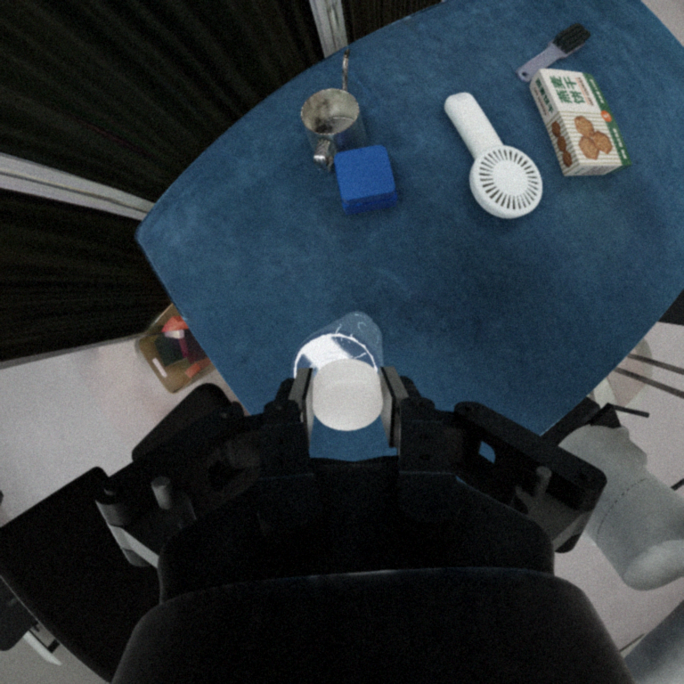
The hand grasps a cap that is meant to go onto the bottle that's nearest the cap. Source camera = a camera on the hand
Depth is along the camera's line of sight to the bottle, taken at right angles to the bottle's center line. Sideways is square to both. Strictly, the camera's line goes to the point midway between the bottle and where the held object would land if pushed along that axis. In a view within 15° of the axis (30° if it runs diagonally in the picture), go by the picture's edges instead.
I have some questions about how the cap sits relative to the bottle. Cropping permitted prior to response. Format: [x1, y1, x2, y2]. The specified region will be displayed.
[290, 270, 470, 450]
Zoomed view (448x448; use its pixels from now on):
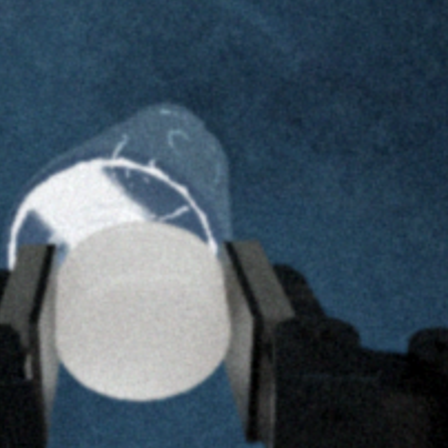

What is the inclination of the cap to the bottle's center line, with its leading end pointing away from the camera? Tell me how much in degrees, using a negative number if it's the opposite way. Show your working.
Leading end at [140, 289]
10 mm back along its center line: [142, 325]
If it were straight, that would be at [134, 304]
The difference has a component of 16.5 px away from the camera
At about 5.31 px/mm, that's 16.5 / 5.31 = 3.1 mm
Its tail end leans asin(3.1 / 10) = 18° that way, so its leading end points towards the camera
So: -18

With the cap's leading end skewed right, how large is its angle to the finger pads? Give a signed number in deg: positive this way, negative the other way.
-1

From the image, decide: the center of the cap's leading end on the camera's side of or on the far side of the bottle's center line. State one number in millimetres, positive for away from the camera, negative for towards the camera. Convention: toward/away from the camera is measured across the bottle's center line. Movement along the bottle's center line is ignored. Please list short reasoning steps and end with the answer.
Leading end at [140, 289], bottle at [106, 274]
Gap along the axis ≈ 32.0 mm
Pushed straight on, it lands at [154, 251]
Its miss has a component of 40.9 px towards the camera
Scale that way ≈ 4.24 px/mm
Offset = 40.9 / 4.24 = 9.6 mm
So: -9.6

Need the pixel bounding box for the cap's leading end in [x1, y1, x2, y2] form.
[55, 220, 224, 350]

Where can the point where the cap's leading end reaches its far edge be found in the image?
[103, 345]

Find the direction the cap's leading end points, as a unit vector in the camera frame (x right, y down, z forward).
[-0.03, -0.53, 0.85]
